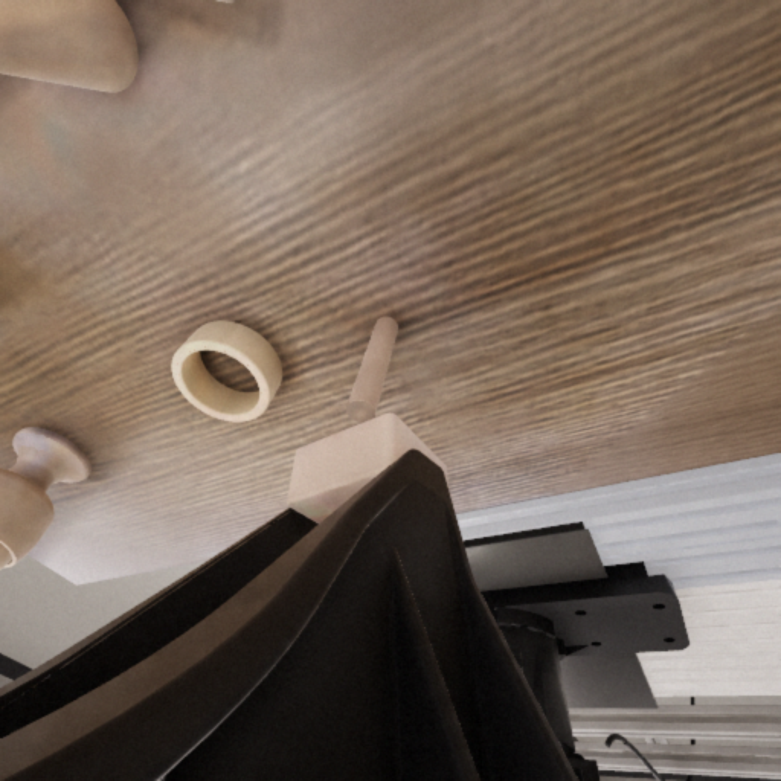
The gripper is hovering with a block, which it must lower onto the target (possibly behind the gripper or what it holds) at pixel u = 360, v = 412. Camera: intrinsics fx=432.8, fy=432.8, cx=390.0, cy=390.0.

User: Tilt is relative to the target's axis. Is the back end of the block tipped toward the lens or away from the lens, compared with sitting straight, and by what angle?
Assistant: Away from the lens, 8°

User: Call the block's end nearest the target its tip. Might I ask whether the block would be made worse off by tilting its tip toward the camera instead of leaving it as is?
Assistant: Yes

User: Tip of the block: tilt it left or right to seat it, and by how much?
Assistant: Right by 10°

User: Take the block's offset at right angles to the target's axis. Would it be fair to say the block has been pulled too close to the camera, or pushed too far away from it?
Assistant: pushed

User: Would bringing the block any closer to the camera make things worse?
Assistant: No

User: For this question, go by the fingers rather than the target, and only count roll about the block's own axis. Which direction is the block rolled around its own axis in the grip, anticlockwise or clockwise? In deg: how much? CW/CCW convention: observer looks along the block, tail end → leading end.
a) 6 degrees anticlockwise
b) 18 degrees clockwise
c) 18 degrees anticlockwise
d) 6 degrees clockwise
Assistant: d

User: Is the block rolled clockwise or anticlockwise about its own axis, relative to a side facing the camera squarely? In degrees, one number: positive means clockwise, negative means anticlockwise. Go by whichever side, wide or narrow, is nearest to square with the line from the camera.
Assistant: -35
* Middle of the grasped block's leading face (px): [373, 458]
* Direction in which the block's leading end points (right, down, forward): [0.01, -0.74, 0.67]
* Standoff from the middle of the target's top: 14 mm
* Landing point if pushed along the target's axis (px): [381, 422]
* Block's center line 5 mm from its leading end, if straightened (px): [369, 473]
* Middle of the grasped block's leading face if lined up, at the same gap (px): [349, 447]
